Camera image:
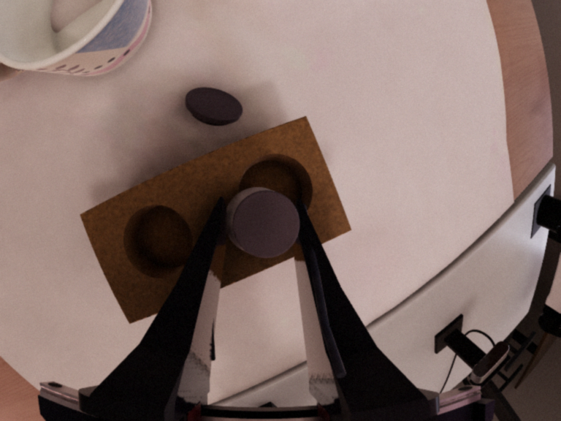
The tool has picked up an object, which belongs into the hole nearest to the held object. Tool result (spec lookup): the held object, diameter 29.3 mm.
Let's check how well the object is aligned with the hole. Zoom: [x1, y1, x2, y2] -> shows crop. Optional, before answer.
[180, 90, 380, 290]
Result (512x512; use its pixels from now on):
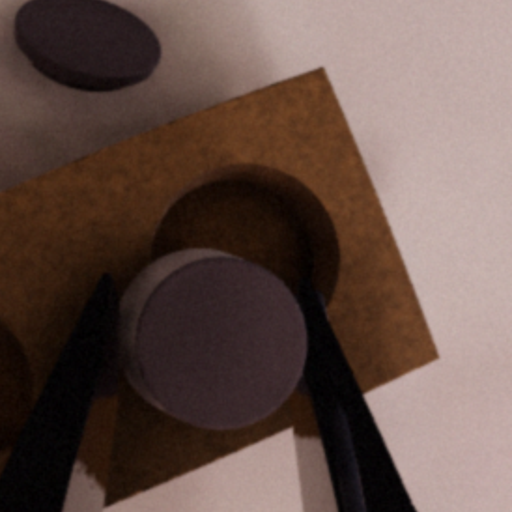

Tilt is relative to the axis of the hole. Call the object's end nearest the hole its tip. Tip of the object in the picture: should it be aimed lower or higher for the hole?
higher

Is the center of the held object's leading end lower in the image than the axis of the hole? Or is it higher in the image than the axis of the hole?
Lower

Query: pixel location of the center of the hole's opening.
(247, 258)

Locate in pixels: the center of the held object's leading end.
(199, 334)

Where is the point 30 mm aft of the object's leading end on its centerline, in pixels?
(218, 342)

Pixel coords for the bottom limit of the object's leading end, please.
(200, 418)

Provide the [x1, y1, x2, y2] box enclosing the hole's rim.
[150, 163, 339, 354]

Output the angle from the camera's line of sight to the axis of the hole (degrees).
8 degrees

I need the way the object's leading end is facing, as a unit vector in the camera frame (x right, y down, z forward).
[-0.16, 0.00, 0.99]

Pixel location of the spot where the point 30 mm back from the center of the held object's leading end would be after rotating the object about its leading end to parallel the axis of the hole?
(217, 350)

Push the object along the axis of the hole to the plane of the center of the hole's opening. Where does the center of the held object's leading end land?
(199, 333)

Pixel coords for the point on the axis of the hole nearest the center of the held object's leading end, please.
(247, 258)
